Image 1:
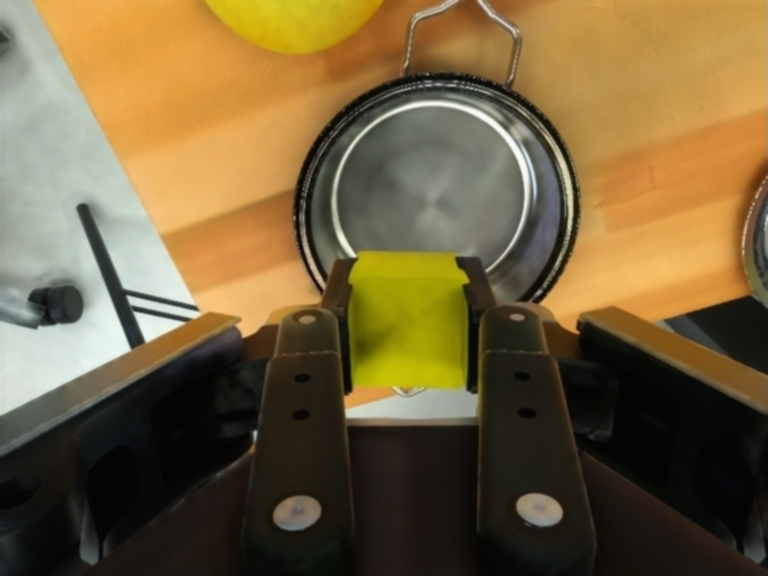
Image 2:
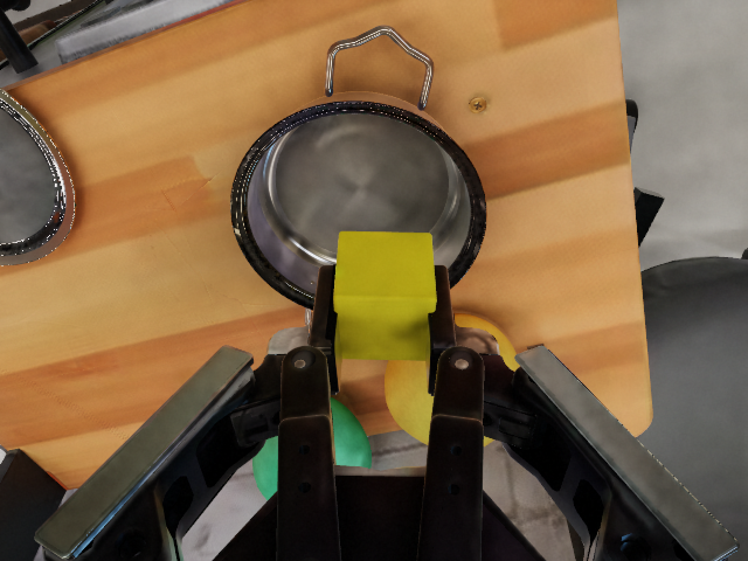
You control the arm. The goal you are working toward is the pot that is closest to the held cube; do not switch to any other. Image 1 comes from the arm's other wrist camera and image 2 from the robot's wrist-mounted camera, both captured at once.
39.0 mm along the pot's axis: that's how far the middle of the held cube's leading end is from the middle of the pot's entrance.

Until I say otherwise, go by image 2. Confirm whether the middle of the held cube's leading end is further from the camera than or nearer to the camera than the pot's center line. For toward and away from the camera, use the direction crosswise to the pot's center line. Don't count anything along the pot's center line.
Nearer

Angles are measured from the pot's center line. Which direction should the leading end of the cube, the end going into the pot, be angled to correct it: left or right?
right

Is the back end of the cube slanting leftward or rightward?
It slants rightward.

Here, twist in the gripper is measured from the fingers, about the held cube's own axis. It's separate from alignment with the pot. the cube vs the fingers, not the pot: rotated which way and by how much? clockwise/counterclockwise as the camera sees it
clockwise, 2°

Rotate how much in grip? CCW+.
+2°

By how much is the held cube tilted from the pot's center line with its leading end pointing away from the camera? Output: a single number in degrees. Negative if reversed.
-7

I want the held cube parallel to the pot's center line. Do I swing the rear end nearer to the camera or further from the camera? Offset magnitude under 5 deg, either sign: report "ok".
Nearer
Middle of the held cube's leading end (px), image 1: (406, 299)
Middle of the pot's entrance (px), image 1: (436, 225)
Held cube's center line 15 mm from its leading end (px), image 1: (407, 316)
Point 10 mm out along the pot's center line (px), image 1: (438, 234)
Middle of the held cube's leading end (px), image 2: (384, 263)
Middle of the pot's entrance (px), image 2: (357, 224)
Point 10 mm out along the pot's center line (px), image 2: (356, 239)
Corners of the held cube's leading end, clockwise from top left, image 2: (338, 229), (432, 231), (425, 294), (341, 292)
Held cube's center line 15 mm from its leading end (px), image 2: (384, 296)
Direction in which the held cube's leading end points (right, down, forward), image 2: [0.02, -0.72, 0.70]
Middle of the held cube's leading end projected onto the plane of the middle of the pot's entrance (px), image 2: (386, 202)
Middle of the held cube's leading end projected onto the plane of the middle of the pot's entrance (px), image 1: (403, 253)

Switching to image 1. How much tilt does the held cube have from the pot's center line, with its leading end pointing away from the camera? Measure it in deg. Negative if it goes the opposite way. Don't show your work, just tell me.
7
